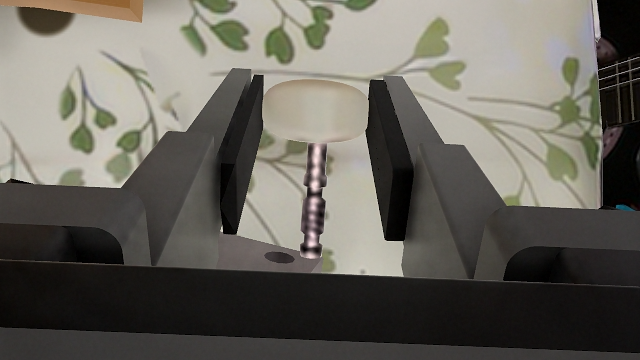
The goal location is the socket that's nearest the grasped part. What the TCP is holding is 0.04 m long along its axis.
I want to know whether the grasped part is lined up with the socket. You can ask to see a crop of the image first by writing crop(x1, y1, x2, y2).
crop(210, 130, 440, 360)
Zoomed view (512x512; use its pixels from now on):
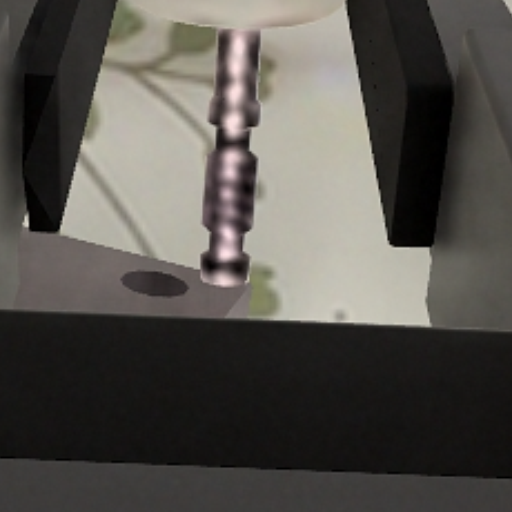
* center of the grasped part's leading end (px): (224, 279)
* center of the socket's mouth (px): (154, 283)
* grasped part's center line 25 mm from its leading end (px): (237, 36)
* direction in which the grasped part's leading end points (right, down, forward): [-0.05, 0.99, 0.16]
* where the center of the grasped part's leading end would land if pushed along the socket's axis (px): (218, 312)
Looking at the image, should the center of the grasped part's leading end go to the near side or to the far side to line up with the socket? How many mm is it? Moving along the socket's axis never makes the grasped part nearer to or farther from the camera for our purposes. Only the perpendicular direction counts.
far side, 5.2 mm
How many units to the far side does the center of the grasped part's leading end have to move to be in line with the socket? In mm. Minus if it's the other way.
5.2
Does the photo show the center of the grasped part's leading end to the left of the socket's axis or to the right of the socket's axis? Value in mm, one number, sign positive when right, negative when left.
7.2
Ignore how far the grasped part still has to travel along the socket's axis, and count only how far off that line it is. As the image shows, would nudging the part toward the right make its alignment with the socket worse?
Yes
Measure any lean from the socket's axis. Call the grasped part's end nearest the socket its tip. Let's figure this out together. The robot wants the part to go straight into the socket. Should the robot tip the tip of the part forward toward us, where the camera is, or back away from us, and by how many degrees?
Back away from us, 4.1 degrees.
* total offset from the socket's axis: 8.8 mm
